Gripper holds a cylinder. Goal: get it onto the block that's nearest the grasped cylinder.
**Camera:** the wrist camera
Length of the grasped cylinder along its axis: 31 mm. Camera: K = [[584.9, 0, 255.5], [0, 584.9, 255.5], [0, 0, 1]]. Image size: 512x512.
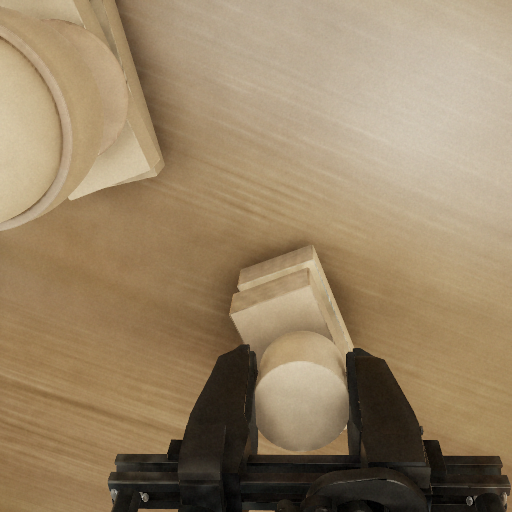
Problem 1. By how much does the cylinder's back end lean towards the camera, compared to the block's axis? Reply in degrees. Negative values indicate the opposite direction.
13.6
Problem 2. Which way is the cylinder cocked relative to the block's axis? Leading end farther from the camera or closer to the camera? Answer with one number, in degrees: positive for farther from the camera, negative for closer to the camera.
13.6
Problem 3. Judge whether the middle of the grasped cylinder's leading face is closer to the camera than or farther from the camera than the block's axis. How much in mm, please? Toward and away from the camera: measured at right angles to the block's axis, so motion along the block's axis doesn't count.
Closer, 3 mm
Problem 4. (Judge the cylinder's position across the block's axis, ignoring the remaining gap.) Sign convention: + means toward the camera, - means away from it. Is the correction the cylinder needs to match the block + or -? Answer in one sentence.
The correction is -.
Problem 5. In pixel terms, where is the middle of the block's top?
(301, 370)
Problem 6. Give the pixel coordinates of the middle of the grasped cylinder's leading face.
(302, 369)
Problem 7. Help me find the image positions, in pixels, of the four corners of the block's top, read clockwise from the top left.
(227, 313), (310, 284), (369, 423), (292, 445)
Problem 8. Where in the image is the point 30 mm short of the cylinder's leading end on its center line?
(301, 405)
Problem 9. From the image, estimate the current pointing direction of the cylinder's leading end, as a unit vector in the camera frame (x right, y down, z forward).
[0.08, -0.16, 0.98]
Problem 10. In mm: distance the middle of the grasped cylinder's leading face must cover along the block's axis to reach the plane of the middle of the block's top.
4 mm
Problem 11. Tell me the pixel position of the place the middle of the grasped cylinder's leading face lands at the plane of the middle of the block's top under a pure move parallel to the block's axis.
(301, 362)
